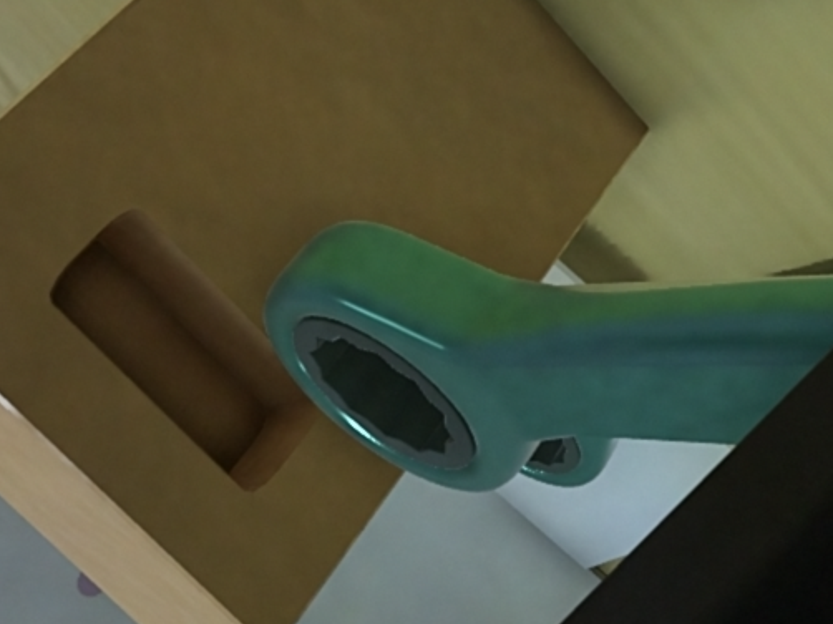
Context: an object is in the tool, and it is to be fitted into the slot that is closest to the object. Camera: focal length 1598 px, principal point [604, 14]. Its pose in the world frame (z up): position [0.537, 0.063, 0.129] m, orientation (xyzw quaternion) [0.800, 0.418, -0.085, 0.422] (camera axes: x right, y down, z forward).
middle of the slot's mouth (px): [192, 349]
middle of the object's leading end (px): [328, 357]
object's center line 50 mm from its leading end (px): [729, 362]
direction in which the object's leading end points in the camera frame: [-0.65, 0.15, 0.74]
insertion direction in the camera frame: [-0.60, 0.29, 0.75]
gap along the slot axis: 2.63 cm
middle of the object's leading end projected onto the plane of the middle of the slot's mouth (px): [207, 392]
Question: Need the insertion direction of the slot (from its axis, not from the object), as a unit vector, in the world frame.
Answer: [0.00, -1.00, 0.00]
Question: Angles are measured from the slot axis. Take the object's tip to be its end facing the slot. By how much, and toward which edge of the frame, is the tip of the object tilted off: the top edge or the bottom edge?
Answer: 9° toward the top edge
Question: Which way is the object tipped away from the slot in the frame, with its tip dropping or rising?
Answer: rising
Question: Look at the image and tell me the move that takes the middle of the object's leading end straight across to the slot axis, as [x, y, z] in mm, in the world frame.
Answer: [-4.0, 0.0, -2.1]
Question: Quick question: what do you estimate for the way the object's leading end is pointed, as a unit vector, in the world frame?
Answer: [-0.14, -0.99, -0.05]
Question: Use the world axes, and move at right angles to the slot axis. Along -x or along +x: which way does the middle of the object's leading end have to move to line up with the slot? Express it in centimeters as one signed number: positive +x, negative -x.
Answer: -0.40
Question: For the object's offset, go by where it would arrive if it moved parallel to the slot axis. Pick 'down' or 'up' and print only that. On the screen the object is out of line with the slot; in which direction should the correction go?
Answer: up
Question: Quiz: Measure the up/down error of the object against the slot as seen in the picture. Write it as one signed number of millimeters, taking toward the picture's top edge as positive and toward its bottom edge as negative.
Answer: -4.5 mm
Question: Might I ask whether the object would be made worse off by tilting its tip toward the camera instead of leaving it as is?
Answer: Yes
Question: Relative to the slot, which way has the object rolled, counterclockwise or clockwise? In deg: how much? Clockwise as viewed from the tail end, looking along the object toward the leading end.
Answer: counterclockwise, 1°
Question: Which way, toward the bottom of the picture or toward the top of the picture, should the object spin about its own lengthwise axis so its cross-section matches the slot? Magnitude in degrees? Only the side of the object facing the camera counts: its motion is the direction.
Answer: up, 1°
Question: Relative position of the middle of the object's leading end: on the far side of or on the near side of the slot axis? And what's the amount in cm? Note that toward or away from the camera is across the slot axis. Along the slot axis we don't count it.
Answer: far side, 0.03 cm
